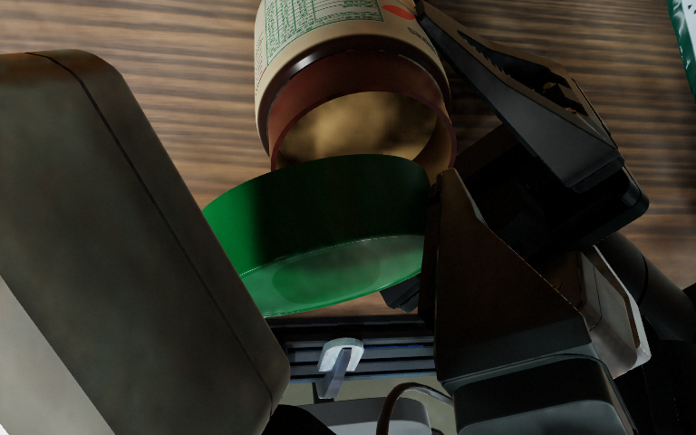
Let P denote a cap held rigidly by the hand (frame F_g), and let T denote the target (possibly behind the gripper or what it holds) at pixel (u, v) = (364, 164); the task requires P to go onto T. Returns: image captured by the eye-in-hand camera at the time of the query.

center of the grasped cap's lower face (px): x=312, y=212
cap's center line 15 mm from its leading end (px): x=325, y=262
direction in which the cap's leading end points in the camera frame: [-0.25, -0.91, 0.33]
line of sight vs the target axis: 44°
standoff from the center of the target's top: 22.1 mm
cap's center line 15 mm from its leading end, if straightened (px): x=317, y=254
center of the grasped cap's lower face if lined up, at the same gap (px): x=376, y=216
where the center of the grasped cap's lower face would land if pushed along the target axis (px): x=306, y=159

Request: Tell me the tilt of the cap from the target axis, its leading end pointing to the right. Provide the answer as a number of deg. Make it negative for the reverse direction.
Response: -5

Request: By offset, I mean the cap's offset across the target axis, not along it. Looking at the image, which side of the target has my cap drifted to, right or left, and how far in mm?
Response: Left, 17.6 mm

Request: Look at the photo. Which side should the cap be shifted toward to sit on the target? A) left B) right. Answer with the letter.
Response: B

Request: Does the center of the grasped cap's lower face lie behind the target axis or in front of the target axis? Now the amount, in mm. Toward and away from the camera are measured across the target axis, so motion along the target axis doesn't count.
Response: in front, 6.0 mm

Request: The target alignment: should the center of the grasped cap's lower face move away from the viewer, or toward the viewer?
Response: away

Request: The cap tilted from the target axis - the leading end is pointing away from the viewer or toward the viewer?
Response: toward
